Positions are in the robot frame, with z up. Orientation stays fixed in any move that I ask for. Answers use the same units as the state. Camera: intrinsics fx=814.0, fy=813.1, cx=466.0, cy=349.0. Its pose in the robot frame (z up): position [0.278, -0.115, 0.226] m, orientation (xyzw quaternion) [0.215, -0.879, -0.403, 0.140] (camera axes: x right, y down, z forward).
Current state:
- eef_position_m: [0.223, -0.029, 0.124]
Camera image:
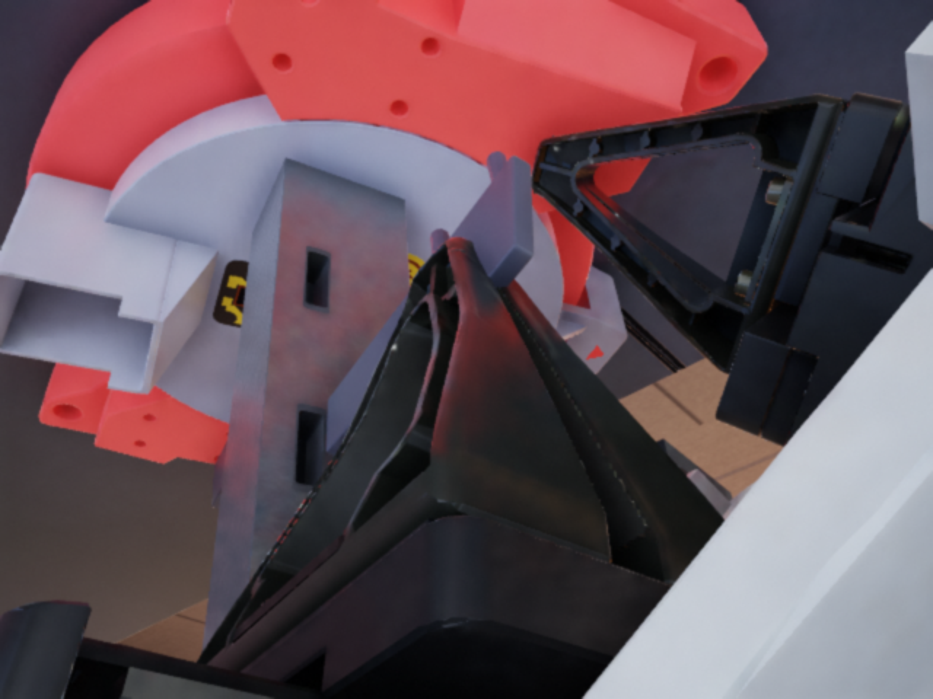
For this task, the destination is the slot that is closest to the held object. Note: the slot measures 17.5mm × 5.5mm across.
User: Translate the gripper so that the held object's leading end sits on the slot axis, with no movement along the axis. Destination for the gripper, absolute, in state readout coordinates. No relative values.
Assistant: [0.226, -0.029, 0.126]
